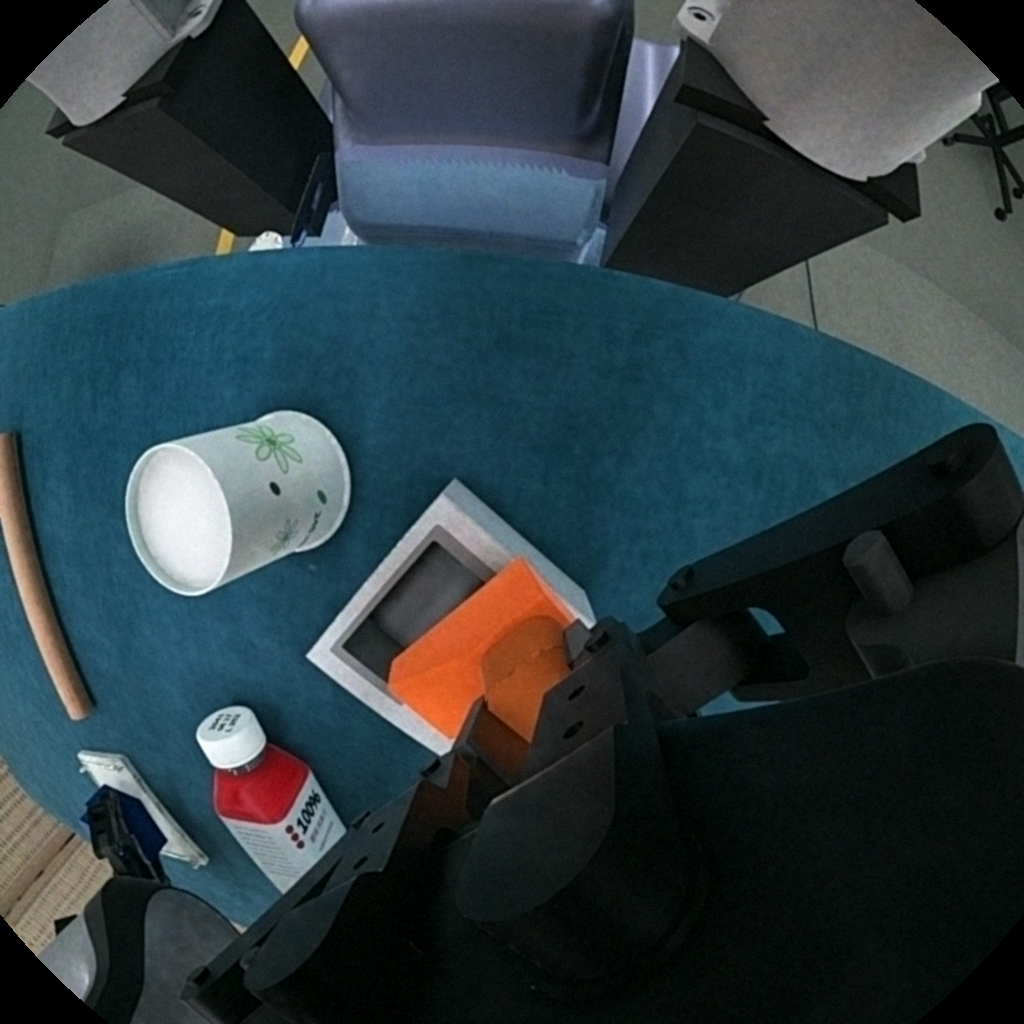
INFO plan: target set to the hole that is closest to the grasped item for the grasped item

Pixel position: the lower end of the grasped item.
(482, 640)
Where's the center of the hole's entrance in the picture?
(416, 624)
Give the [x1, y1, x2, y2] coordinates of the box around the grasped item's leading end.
[391, 554, 573, 712]
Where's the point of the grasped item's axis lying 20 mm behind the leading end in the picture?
(487, 666)
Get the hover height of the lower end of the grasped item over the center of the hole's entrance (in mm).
14.8
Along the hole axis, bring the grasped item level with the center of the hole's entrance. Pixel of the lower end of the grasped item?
(484, 622)
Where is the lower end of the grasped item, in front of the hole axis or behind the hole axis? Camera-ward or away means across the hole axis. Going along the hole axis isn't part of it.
in front
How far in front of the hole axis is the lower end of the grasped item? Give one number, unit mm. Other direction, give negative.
10.0
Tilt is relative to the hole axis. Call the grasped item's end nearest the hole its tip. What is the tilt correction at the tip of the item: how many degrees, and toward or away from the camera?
4° toward the camera
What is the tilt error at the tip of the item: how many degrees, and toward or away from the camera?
4° away from the camera
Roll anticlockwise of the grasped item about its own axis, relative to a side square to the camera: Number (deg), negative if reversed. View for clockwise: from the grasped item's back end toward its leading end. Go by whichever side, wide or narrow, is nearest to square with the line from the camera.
31
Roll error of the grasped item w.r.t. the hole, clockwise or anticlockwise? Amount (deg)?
8° clockwise
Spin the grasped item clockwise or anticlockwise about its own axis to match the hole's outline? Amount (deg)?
8° anticlockwise
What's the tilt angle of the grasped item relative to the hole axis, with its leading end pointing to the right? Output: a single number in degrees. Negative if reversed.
-8
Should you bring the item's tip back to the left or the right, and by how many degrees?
The right, 8°
